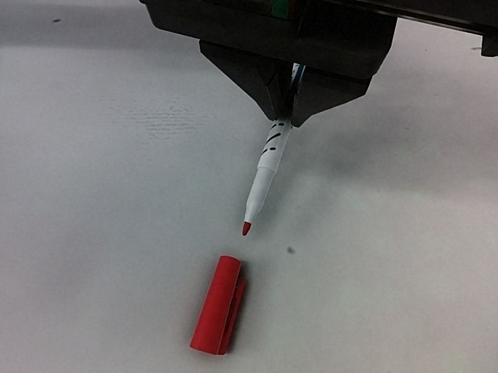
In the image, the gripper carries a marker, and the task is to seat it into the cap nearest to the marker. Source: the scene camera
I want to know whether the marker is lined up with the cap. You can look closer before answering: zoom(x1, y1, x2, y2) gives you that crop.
zoom(160, 180, 260, 280)
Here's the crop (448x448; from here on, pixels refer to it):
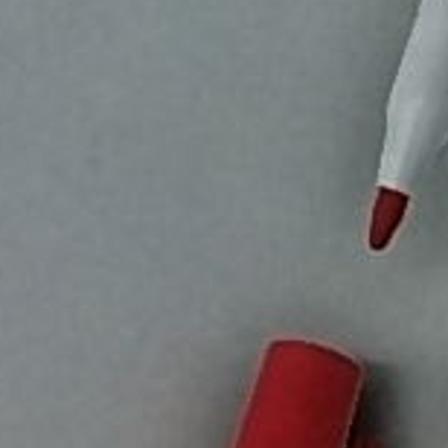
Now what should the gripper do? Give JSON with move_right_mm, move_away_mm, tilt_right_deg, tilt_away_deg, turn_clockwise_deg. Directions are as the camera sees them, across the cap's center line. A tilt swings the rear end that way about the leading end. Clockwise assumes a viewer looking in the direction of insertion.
{"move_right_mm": -2.8, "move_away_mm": 8.0, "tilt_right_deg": -3, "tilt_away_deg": 14, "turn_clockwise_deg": 0}
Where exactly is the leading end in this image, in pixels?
(374, 250)
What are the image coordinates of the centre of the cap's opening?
(315, 358)
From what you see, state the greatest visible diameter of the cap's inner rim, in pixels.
87 px
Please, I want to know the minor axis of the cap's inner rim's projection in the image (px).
24 px
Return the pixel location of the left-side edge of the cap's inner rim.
(273, 346)
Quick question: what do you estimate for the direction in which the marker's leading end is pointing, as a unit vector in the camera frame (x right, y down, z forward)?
[-0.32, 0.90, -0.29]
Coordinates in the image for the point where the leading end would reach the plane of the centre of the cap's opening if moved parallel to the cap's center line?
(347, 344)
